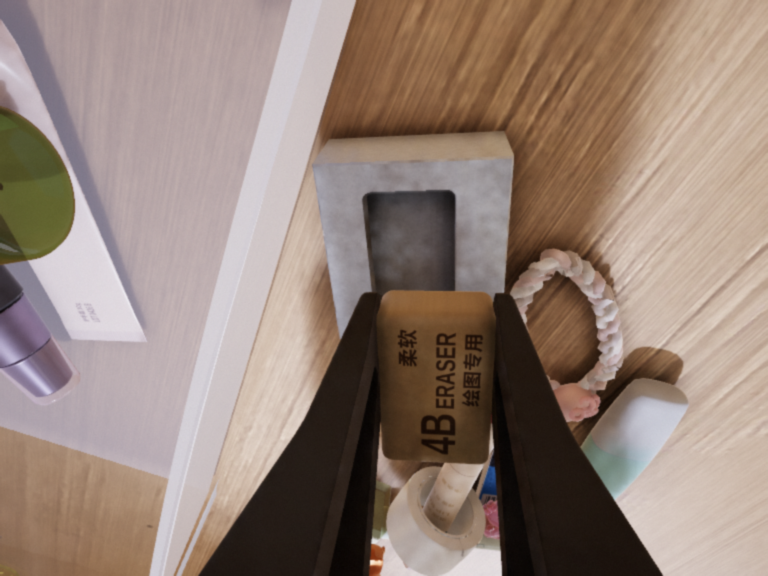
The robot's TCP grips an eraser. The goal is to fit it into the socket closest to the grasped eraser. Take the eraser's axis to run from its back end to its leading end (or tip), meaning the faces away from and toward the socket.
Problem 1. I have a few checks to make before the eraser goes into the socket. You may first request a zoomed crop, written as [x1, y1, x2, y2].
[200, 140, 630, 570]
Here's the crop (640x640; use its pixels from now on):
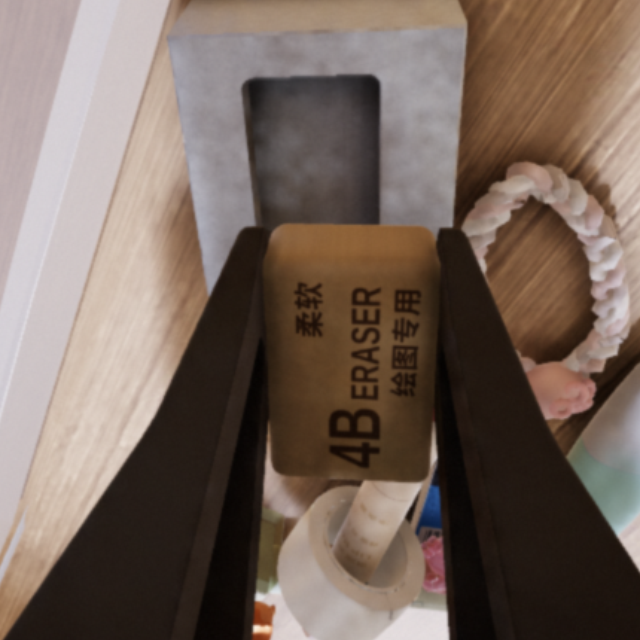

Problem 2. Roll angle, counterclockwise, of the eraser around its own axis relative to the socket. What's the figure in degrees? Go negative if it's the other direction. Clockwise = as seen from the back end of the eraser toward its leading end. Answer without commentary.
-1

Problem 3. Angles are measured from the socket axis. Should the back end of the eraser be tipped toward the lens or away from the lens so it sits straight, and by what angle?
Away from the lens, 10°

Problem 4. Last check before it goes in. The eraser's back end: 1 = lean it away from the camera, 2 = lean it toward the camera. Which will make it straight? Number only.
1

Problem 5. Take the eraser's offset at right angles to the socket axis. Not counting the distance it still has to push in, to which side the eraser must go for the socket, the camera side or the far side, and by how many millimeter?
To the camera side, 9.2 mm.

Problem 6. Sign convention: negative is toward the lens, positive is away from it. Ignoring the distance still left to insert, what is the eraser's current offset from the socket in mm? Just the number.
9.2
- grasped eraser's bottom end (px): [351, 330]
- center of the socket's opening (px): [314, 171]
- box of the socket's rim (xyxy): [240, 73, 380, 252]
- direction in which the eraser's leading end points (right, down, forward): [0.12, -0.38, 0.92]
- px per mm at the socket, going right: 5.0
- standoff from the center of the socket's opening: 3.63 cm
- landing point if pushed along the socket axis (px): [352, 212]
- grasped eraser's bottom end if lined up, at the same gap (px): [302, 283]
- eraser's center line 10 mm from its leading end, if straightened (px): [350, 375]
